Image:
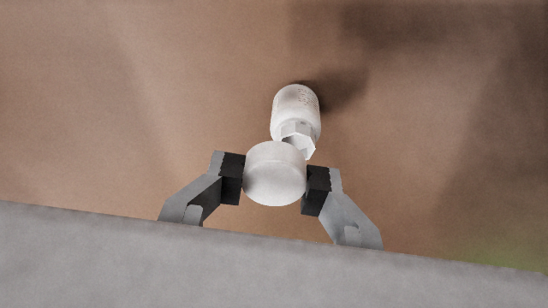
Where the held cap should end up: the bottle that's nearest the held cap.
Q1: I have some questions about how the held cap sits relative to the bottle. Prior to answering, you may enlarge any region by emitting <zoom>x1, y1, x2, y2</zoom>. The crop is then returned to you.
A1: <zoom>160, 40, 340, 220</zoom>
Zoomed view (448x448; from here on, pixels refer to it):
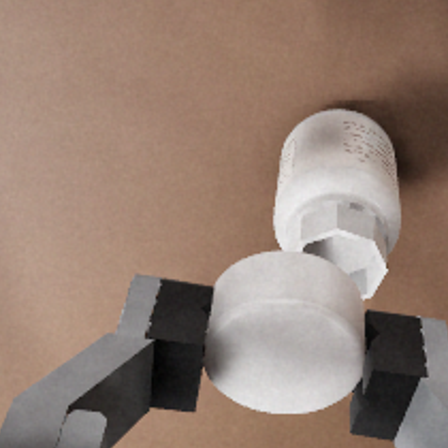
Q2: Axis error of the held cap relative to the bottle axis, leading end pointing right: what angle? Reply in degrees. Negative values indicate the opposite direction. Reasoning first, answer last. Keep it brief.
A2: Leading end at (286, 309)
10 mm back along its center line: (283, 347)
If it were straight, that would be at (283, 346)
The difference has a component of 0.5 px right
At about 5.5 px/mm, that's 0.5 / 5.5 = 0.1 mm
Its back end leans asin(0.1 / 10) = 1° that way, so its leading end points left
Final answer: -1
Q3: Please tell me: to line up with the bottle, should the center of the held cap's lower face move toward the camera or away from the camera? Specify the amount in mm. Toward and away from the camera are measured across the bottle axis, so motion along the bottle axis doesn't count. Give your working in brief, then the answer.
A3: Leading end at (286, 309), bottle at (336, 270)
Gap along the axis ≈ 34.7 mm
Pushed straight on, it lands at (295, 207)
Its miss has a component of 60.6 px toward the camera
Scale that way ≈ 3.43 px/mm
Offset = 60.6 / 3.43 = 17.7 mm
Final answer: 17.7 mm away
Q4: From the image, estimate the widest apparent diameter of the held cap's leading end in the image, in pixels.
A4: 154
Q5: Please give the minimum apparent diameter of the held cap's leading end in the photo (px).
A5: 111
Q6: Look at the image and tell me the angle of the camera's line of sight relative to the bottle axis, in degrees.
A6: 39
